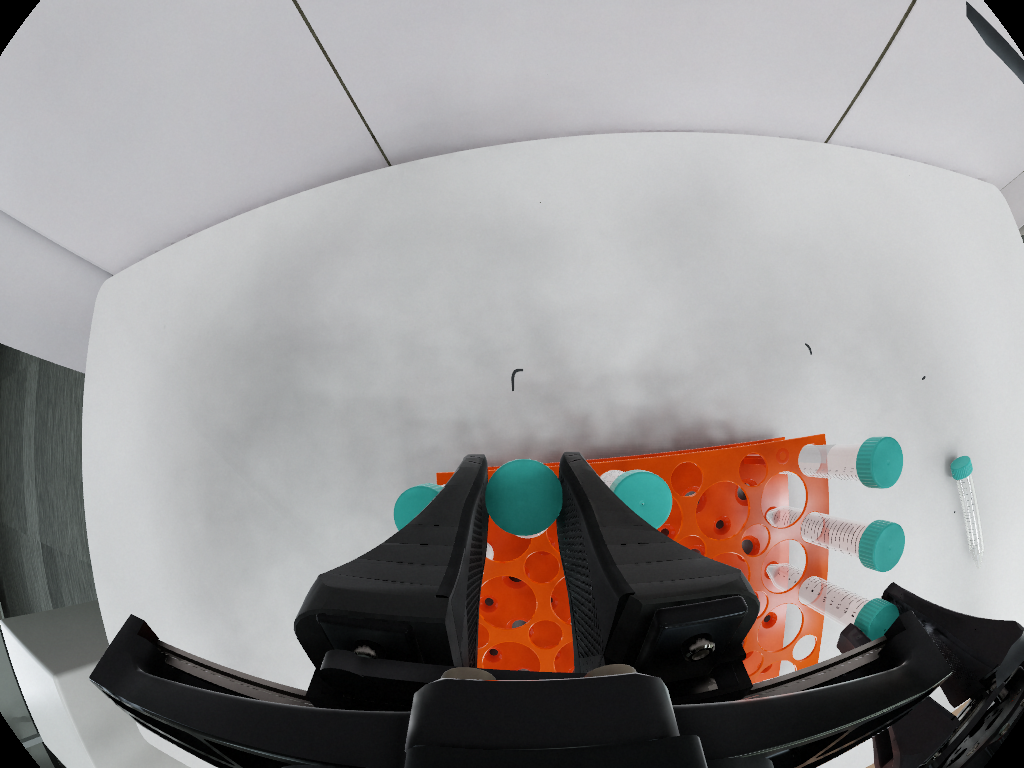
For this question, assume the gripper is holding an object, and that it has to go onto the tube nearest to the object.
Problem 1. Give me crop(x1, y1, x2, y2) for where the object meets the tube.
crop(430, 410, 580, 560)
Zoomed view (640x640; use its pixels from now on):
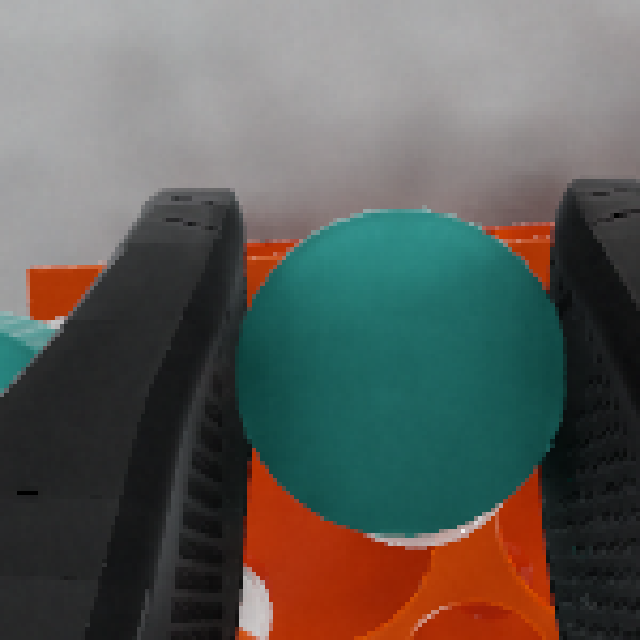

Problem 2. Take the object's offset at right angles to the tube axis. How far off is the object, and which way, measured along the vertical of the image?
7.8 mm toward the top

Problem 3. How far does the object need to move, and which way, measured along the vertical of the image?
7.8 mm toward the bottom

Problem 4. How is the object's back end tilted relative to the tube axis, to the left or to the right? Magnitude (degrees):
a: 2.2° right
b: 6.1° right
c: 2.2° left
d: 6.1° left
b

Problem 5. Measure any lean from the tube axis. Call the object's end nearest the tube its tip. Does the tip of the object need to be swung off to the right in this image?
Yes.
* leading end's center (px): (398, 364)
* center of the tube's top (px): (414, 442)
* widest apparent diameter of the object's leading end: 316 px
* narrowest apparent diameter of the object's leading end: 309 px
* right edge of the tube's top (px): (524, 442)
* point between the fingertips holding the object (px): (396, 287)
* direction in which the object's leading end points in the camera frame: [0.00, 0.20, 0.98]

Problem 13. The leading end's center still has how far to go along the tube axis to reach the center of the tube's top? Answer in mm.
Unclear when looking along the axis: probably 7 to 22 mm. A look from the side would settle it.
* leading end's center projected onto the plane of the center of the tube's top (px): (414, 342)
